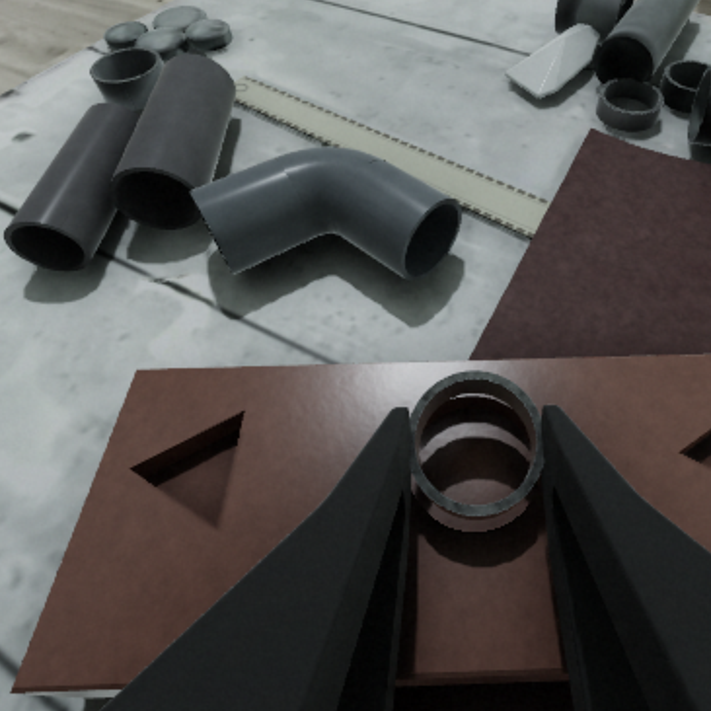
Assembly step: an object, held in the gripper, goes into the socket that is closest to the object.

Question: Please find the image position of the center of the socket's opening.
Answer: (473, 458)

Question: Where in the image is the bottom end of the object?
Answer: (475, 448)

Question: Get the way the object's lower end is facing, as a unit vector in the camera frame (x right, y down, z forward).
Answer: [0.02, 0.49, 0.87]

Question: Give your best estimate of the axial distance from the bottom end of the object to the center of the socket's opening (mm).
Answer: 2.9 mm

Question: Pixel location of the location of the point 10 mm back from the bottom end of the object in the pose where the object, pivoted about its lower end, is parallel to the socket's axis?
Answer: (476, 429)

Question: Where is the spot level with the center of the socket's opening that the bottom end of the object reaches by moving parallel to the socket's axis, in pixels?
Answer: (474, 453)

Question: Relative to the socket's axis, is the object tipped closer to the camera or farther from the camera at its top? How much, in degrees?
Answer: Closer, 11°
